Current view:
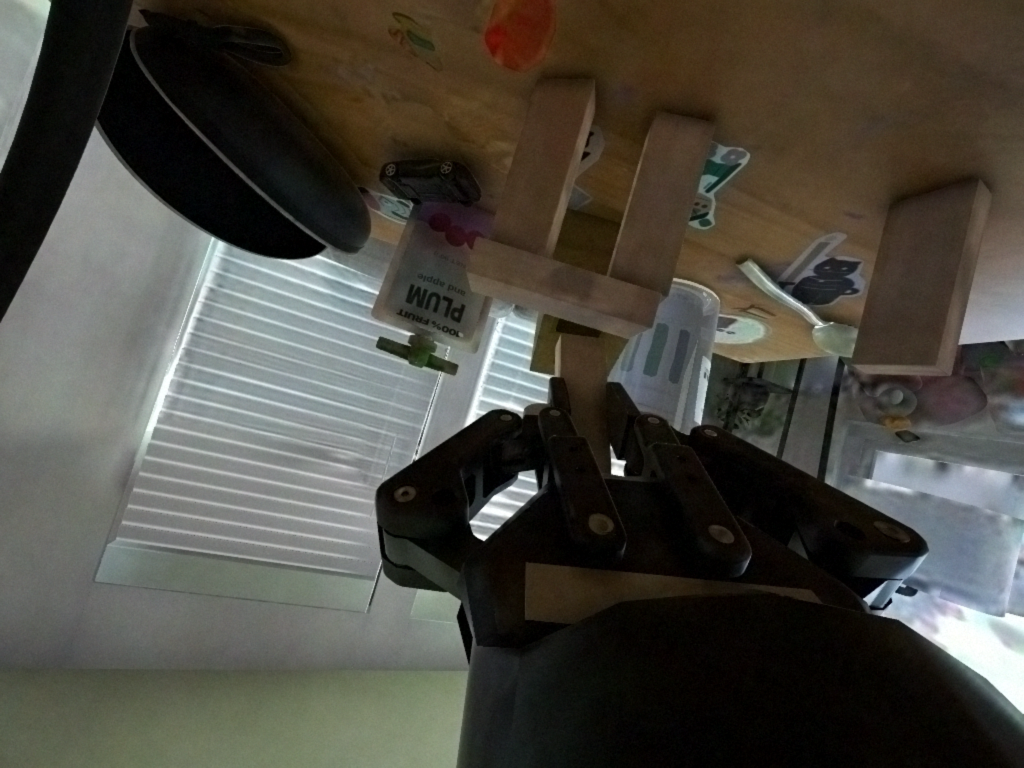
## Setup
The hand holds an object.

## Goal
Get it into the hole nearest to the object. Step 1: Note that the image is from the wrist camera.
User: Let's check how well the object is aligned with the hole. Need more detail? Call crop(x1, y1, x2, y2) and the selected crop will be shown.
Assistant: crop(480, 260, 670, 450)
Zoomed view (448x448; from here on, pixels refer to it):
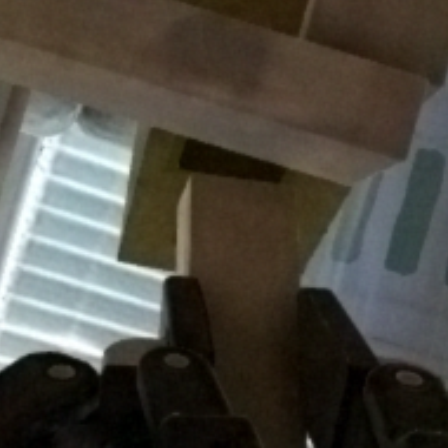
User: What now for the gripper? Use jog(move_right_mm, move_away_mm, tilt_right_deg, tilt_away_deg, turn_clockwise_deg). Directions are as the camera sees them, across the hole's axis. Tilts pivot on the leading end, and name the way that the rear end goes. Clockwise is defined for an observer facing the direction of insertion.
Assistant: jog(-0.1, 4.4, -2, -11, -1)
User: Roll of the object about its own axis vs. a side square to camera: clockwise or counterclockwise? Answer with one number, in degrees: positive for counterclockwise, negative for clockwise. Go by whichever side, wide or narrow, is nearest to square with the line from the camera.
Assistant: -16.3
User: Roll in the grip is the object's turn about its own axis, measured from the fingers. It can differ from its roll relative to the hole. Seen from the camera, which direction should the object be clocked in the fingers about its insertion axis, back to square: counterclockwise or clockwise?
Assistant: counterclockwise
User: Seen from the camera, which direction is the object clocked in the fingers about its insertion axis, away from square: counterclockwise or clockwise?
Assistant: clockwise
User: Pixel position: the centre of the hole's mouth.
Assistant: (236, 154)
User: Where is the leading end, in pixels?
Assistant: (235, 194)
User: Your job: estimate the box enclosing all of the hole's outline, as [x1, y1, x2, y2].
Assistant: [177, 120, 299, 186]
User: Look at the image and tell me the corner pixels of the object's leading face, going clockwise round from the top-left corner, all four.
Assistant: (191, 170), (297, 184), (276, 216), (177, 203)
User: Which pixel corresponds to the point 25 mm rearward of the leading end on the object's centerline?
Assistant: (235, 289)
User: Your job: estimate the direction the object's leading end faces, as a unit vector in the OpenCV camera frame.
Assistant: [0.08, -0.90, 0.42]
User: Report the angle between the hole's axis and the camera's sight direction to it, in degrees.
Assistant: 44.1
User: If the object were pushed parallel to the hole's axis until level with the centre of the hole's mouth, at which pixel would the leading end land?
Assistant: (237, 141)
